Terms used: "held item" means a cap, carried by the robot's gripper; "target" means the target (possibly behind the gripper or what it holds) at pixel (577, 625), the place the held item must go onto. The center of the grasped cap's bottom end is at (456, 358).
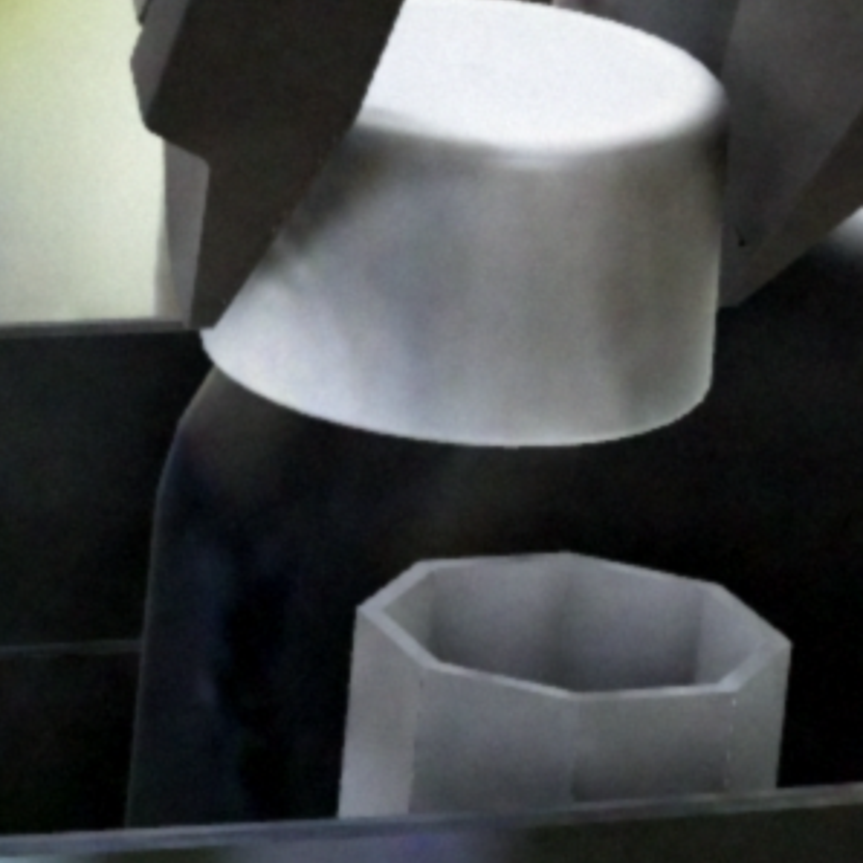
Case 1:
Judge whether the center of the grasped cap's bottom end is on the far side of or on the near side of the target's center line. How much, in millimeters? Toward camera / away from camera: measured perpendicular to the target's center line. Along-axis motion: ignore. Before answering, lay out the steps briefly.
Bottom at (456, 358), target at (577, 625)
Gap along the axis ≈ 17.1 mm
Pushed straight on, it lands at (432, 614)
Its miss has a component of 2.9 px to the near side
Scale that way ≈ 5.39 px/mm
Offset = 2.9 / 5.39 = 0.5 mm
=> Near side, 0.5 mm

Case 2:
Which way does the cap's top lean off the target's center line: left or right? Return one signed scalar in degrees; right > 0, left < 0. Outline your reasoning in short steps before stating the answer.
Bottom at (456, 358)
10 mm back along its center line: (469, 206)
If it were straight, that would be at (471, 205)
The difference has a component of 1.1 px left
At about 16.16 px/mm, that's 1.1 / 16.16 = 0.1 mm
Its top leans asin(0.1 / 10) = 1° that way, so its bottom points right
=> -1

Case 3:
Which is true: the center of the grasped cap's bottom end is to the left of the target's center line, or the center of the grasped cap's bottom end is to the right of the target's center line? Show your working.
Bottom at (456, 358), target at (577, 625)
Gap along the axis ≈ 17.1 mm
Pushed straight on, it lands at (432, 614)
Its miss has a component of 145.8 px left
Scale that way ≈ 15.85 px/mm
Offset = 145.8 / 15.85 = 9.2 mm
=> Left

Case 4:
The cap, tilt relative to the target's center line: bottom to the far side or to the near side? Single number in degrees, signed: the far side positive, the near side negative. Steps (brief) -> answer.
If it were straight, the cap would be seen about 72° from end-on
It's seen about 70° from end-on
Its top leans 72 - 70 = 2° to the near side, so its bottom points to the far side
=> +2
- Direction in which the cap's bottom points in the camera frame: [-0.08, 0.93, 0.35]
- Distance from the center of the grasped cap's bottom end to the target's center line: 9.2 mm
